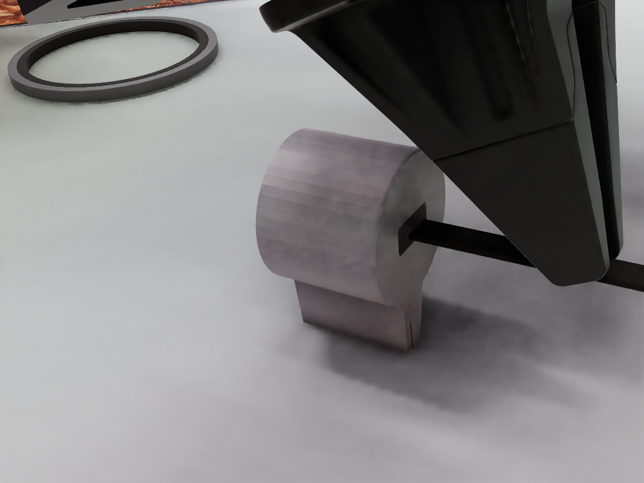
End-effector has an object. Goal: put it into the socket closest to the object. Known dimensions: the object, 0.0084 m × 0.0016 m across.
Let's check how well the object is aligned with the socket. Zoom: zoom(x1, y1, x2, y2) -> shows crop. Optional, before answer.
zoom(370, 160, 550, 340)
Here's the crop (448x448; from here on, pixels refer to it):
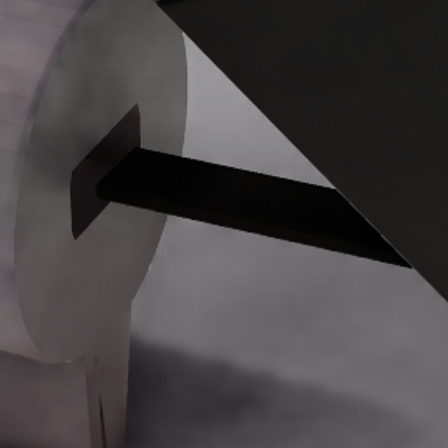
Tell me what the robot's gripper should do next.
Twist the object 4.7 deg anticlockwise, as seen from its tail end. Then slide it straight in.
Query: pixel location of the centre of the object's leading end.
(114, 171)
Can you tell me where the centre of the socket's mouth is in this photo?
(106, 170)
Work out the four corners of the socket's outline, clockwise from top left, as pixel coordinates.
(139, 100), (140, 168), (72, 244), (69, 173)
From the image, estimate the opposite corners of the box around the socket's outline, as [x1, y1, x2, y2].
[69, 100, 140, 244]
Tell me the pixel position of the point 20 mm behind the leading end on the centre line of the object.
(330, 218)
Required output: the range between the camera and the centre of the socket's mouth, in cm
20.2 cm
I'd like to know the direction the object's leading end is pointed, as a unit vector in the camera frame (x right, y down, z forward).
[-0.87, -0.21, 0.45]
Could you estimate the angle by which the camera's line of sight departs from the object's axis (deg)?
68.8 deg
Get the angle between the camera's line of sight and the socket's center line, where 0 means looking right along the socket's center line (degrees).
67.2 deg
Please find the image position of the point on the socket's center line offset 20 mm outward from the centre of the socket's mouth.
(319, 219)
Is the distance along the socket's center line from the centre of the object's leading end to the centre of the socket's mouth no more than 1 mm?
Yes
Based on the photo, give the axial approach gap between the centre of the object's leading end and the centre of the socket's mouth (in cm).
0.08 cm
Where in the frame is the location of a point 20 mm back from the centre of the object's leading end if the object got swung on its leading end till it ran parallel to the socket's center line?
(328, 220)
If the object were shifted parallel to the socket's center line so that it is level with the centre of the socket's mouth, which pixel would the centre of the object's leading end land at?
(106, 170)
